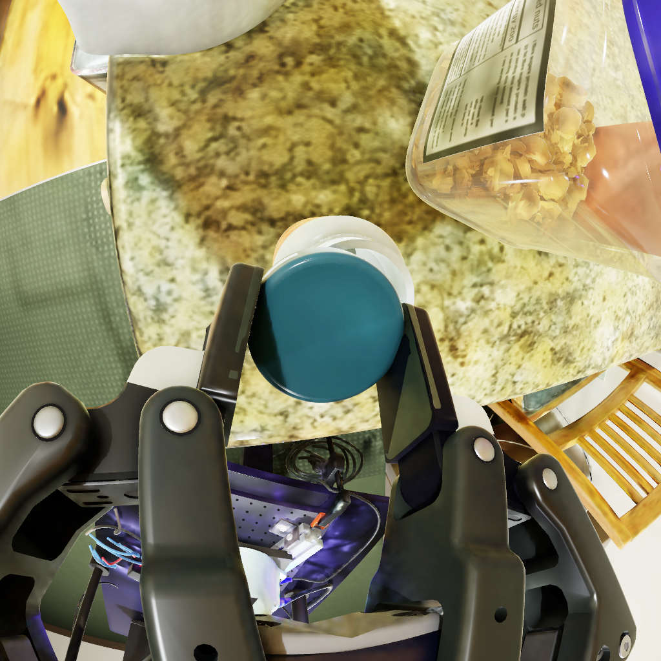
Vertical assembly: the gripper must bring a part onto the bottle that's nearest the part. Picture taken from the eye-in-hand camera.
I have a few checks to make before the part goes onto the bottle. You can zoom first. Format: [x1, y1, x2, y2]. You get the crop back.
[160, 160, 490, 490]
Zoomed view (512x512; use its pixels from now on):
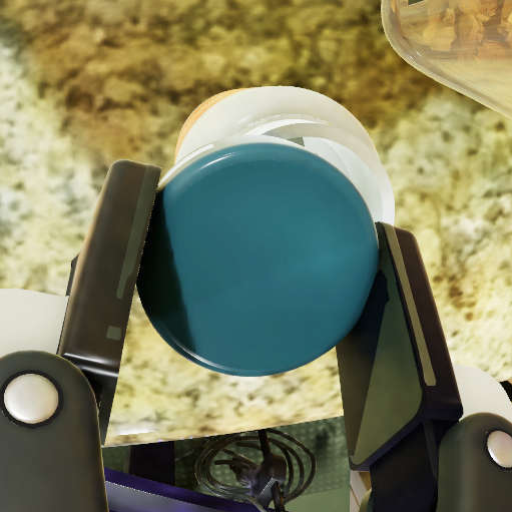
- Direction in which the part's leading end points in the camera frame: [-0.16, -0.33, 0.93]
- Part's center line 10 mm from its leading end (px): (258,263)
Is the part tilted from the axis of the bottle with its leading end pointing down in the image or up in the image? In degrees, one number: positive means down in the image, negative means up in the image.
-1
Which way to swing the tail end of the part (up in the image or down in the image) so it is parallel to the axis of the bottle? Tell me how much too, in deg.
1 degree up
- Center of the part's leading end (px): (250,244)
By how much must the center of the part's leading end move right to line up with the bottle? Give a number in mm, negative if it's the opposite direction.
11
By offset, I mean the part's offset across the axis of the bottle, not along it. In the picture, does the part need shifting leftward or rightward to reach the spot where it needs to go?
It needs shifting rightward.
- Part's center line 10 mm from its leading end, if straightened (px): (258,262)
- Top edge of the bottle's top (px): (307,121)
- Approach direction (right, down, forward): [-0.16, -0.32, 0.93]
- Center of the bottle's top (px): (305,219)
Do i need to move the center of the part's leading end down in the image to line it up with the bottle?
No
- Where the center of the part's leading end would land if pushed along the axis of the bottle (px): (246,236)
